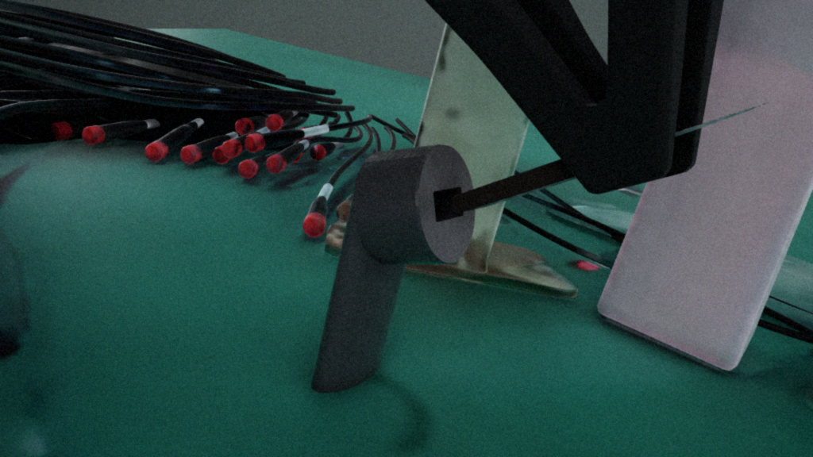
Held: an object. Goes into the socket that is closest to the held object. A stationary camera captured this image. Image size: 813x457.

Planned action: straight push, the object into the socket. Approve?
Not yet. Swing the object's tail end 11 deg toward the bottom of the picture and 12 deg further from the camera, pivoting on its leading end. Then guide it straight in.
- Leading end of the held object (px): [465, 203]
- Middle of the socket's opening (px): [449, 204]
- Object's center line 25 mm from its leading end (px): [561, 171]
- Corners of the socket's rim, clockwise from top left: [433, 191], [460, 186], [463, 215], [436, 222]
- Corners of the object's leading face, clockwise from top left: [448, 197], [476, 191], [481, 208], [453, 215]
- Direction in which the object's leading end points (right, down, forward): [-0.69, 0.22, 0.68]
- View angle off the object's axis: 52 deg
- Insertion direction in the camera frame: [-0.85, 0.04, 0.53]
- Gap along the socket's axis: 4 mm
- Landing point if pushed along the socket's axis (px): [450, 204]
